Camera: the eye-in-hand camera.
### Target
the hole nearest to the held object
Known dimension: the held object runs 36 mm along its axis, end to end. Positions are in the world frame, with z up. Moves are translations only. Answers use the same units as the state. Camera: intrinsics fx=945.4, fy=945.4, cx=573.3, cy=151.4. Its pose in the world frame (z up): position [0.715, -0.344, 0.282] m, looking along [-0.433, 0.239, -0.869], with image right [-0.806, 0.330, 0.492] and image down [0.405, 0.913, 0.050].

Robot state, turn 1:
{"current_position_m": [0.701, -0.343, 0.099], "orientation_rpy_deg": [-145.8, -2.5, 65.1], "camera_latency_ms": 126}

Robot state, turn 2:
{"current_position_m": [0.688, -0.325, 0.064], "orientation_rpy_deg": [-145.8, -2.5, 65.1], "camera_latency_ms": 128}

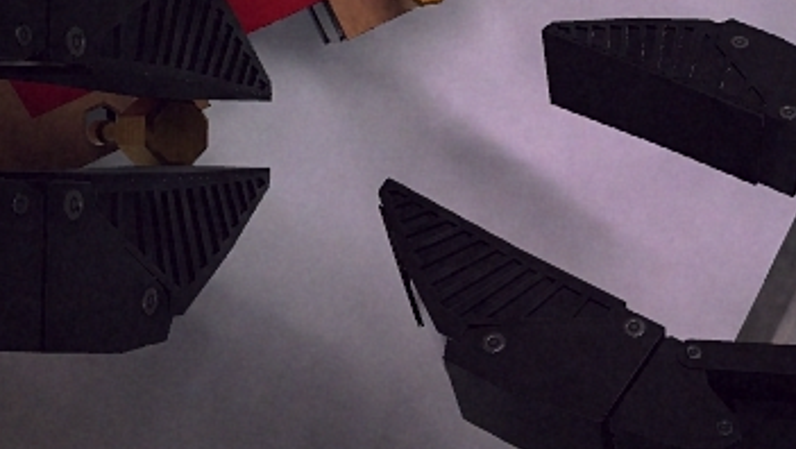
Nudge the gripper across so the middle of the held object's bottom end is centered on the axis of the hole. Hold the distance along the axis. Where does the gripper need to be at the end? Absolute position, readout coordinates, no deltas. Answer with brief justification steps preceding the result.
Now at [0.688, -0.325, 0.064]
Move by [-0.004, -0.001, 0.000]
x: 0.688 - 0.004 = 0.684
y: -0.325 - 0.001 = -0.326
z: 0.064 + 0.000 = 0.064
Final answer: [0.684, -0.326, 0.064]

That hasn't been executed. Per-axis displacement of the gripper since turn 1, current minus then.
[-0.013, 0.018, -0.035]

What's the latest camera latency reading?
128 ms
